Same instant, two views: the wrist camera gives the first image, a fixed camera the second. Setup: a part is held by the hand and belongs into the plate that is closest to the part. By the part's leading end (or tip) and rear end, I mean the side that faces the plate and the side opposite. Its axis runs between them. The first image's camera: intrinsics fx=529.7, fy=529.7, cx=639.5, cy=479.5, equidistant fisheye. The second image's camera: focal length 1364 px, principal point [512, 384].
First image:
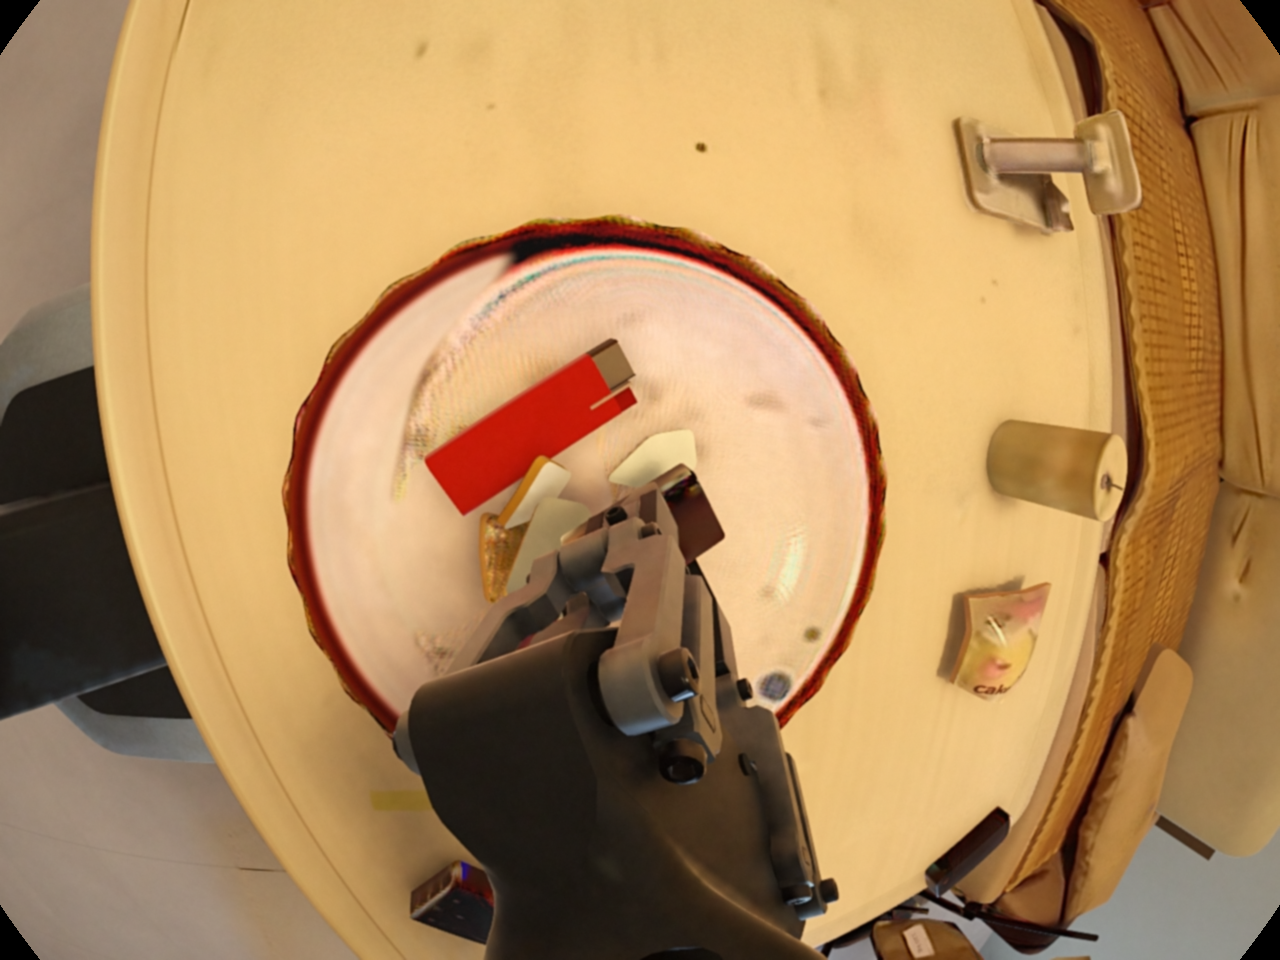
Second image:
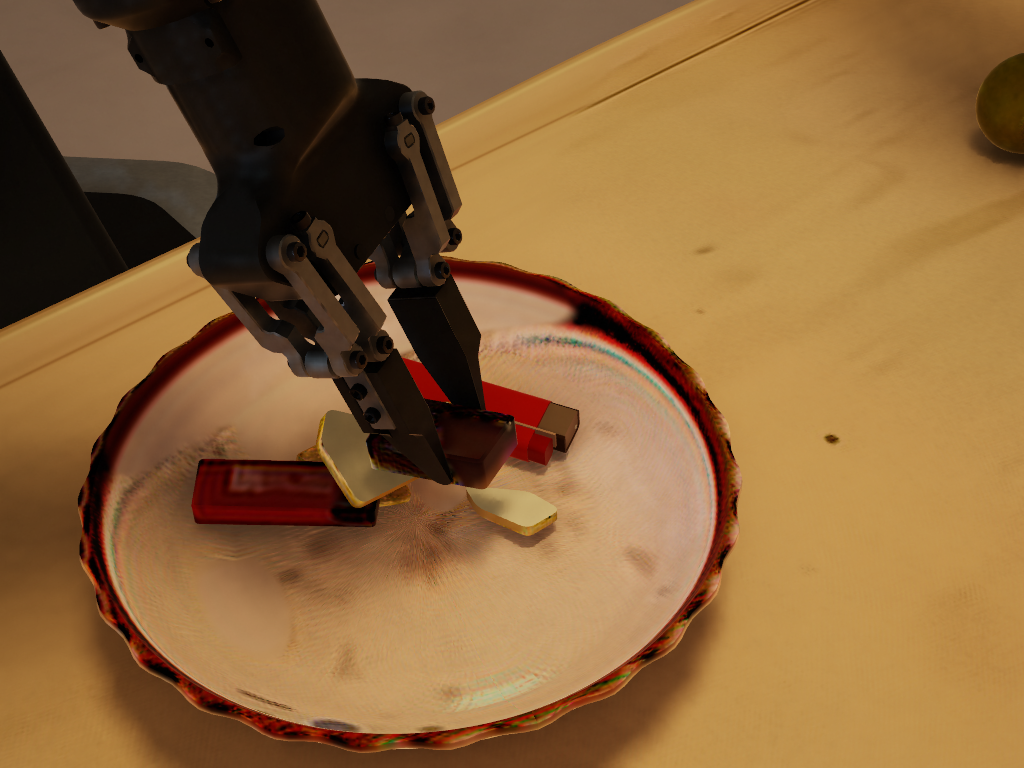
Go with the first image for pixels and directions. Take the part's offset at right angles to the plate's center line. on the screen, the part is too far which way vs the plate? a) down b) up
b

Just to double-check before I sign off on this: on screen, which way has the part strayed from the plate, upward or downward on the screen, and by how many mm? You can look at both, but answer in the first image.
Upward, 8 mm

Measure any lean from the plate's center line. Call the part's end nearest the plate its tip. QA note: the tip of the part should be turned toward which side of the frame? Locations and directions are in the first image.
Left

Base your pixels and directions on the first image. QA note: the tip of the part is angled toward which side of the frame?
Right

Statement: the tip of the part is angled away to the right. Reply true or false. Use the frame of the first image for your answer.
true

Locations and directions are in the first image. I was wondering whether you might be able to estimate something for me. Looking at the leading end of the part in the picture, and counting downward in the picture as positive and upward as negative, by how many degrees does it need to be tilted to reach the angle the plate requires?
+3°

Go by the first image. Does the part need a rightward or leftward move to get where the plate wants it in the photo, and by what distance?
Leftward, 6 mm

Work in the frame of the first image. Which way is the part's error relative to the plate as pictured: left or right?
Right

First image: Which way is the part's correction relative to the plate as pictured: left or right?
Left
